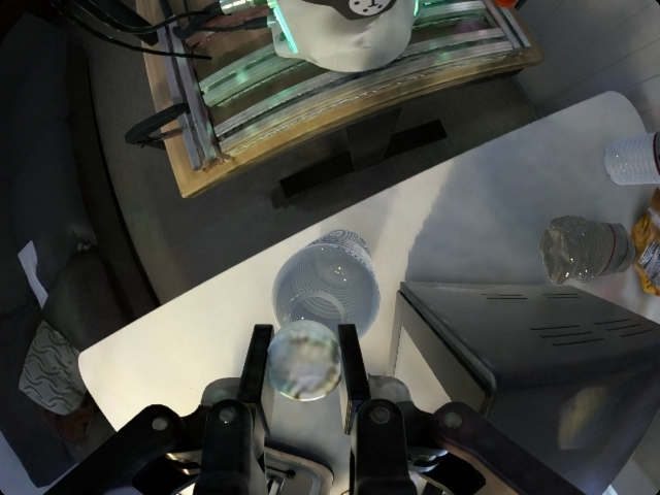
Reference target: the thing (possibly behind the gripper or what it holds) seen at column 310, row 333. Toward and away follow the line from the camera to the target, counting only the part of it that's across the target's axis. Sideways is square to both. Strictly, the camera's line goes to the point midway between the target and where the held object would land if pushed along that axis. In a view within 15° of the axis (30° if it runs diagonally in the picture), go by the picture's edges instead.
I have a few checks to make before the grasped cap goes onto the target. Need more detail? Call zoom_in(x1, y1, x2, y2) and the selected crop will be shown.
zoom_in(240, 280, 370, 410)
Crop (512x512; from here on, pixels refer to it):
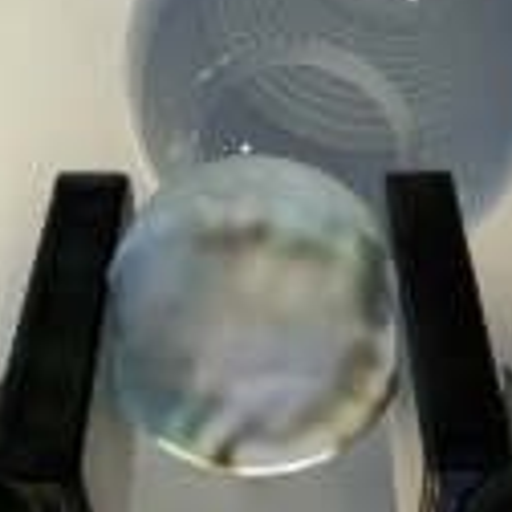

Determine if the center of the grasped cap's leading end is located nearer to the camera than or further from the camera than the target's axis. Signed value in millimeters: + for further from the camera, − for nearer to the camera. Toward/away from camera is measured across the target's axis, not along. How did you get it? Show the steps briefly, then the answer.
Leading end at (254, 289), target at (277, 210)
Gap along the axis ≈ 13.4 mm
Pushed straight on, it lands at (278, 230)
Its miss has a component of 17.5 px further from the camera
Scale that way ≈ 8.2 px/mm
Offset = 17.5 / 8.2 = 2.1 mm
Answer: 2.1

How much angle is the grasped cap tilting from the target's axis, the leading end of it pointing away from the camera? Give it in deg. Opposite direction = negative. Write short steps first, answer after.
Leading end at (254, 289)
10 mm back along its center line: (253, 329)
If it were straight, that would be at (233, 342)
The difference has a component of 18.4 px nearer to the camera
At about 9.23 px/mm, that's 18.4 / 9.23 = 2.0 mm
Its tail end leans asin(2.0 / 10) = 12° that way, so its leading end points further from the camera
Answer: 12

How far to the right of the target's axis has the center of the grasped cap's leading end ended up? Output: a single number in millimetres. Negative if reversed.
0.9

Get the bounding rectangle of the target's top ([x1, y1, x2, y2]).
[167, 106, 389, 307]

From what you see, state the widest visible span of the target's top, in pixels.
225 px

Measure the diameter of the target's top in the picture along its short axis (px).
197 px

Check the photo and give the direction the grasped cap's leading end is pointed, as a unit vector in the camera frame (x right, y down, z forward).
[-0.07, 0.02, 1.00]
